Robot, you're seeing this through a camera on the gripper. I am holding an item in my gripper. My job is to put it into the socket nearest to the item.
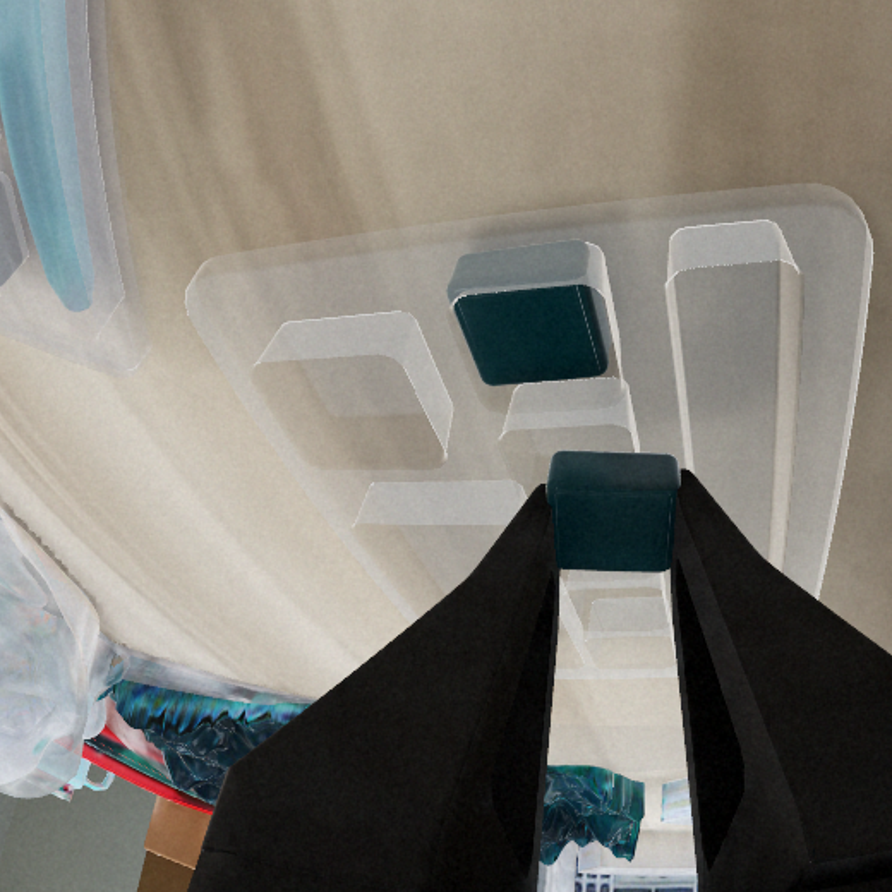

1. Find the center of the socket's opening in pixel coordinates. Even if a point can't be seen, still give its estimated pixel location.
(574, 472)
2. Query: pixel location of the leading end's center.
(613, 492)
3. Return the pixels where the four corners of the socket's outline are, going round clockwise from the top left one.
(493, 432), (630, 424), (646, 506), (526, 512)
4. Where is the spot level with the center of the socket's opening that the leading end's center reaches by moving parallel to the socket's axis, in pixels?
(614, 475)
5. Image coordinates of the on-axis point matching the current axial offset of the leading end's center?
(572, 489)
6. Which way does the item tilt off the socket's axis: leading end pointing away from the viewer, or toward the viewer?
Away
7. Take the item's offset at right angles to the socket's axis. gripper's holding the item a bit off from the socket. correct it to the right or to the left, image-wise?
to the left
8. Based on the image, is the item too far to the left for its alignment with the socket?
No
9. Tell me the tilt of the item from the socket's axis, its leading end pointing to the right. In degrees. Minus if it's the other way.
0
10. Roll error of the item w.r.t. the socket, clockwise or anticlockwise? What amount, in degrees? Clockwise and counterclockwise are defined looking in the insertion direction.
9 degrees clockwise
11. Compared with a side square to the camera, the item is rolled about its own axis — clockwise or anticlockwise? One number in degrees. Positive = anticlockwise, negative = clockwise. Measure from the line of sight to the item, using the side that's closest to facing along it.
0
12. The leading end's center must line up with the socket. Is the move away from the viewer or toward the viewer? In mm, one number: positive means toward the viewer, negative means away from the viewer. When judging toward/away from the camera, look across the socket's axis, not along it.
+0.2
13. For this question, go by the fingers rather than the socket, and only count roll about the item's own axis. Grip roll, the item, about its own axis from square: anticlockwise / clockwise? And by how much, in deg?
1 degree clockwise
